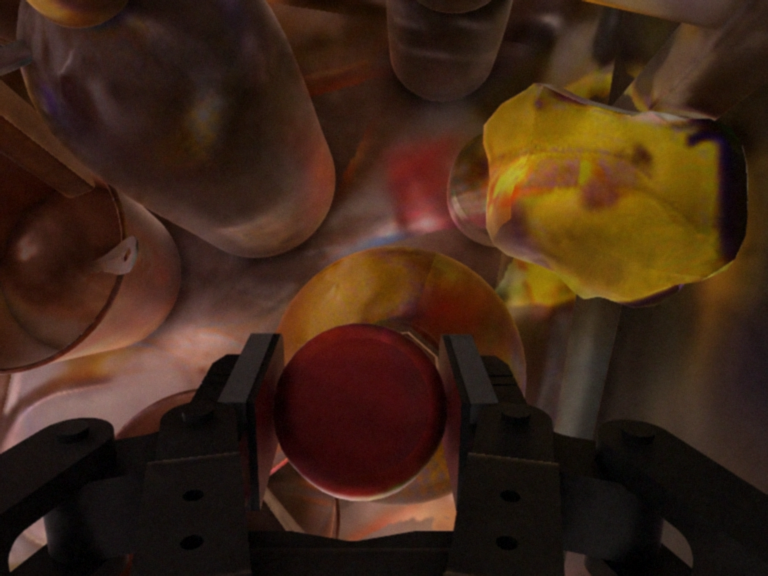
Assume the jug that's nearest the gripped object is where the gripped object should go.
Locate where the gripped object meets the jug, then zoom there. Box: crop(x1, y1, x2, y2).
crop(190, 260, 490, 560)
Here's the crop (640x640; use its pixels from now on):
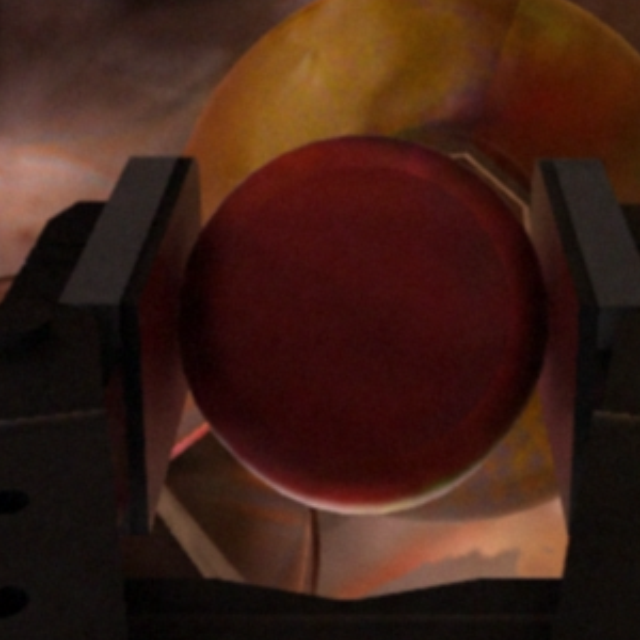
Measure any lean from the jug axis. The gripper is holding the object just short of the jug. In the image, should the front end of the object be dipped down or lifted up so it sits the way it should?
up
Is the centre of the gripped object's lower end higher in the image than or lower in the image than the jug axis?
lower
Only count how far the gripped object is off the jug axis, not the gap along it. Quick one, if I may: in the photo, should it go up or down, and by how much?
Up, 8.3 mm
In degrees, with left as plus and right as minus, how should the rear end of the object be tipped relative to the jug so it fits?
+4°
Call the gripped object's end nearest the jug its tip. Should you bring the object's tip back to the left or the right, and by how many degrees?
The right, 4°
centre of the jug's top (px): [432, 256]
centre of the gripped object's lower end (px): [365, 342]
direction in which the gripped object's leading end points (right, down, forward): [-0.03, 0.33, 0.94]
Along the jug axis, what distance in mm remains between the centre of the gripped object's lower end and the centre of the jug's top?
Can't tell exactly from nearly end-on: roughly 15 to 34 mm. A side view would settle it.
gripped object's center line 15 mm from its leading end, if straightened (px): [355, 357]
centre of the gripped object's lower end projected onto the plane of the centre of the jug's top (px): [377, 322]
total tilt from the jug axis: 14°
